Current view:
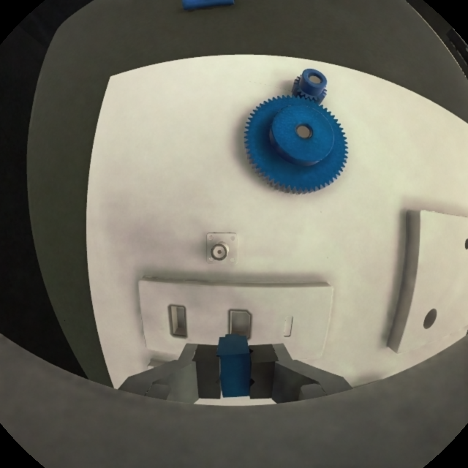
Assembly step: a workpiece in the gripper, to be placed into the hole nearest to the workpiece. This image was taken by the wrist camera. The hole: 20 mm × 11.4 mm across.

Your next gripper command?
Tilt the workpiece's tail end 3° left and 8° farther from the camera, pivoting on its leading end. Turn it 6° clockwise, as seen from its tail end. Move the workpiece 1.8 mm right. Then guide it straight in.

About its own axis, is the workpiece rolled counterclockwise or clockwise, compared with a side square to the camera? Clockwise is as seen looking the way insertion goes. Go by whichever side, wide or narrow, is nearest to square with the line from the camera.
counterclockwise

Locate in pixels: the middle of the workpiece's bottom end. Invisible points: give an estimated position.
(235, 348)

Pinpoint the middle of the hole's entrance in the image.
(240, 326)

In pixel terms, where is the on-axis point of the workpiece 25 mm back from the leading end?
(235, 376)

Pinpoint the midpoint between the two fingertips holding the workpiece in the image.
(235, 357)

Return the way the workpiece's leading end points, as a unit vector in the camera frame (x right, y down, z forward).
[-0.01, 0.09, 1.00]

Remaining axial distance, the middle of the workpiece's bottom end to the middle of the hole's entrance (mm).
21.8 mm

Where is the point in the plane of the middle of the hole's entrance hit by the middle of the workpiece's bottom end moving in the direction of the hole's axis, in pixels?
(236, 328)

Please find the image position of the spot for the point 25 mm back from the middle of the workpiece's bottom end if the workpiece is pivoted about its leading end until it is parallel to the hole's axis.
(231, 382)
